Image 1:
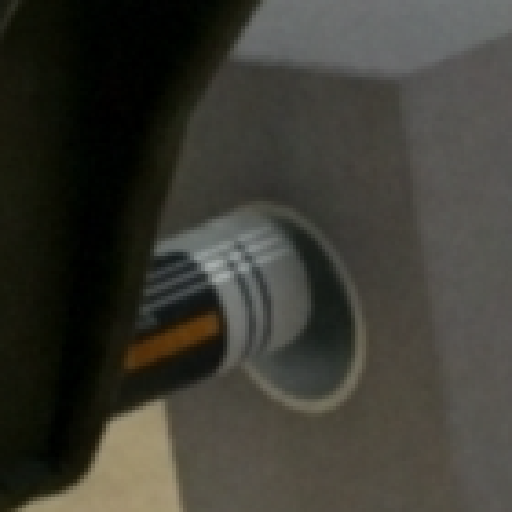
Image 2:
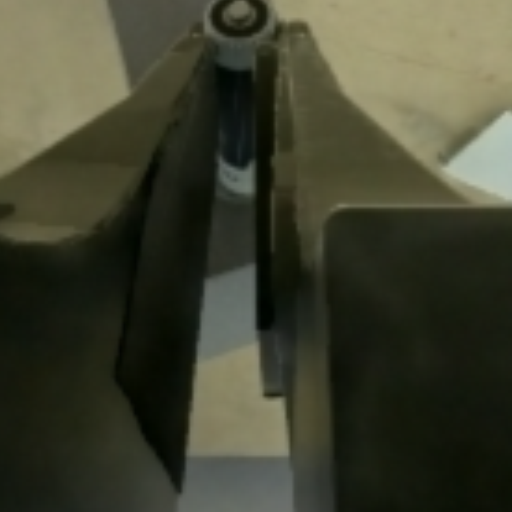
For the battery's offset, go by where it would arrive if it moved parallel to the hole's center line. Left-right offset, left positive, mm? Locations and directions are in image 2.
-1 mm

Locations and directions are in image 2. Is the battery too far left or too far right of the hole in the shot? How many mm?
Right, 1 mm

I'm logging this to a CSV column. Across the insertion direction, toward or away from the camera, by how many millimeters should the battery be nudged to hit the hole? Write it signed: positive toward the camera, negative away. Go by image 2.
-3

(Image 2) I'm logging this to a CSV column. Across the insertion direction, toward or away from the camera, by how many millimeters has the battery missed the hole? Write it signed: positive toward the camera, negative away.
3
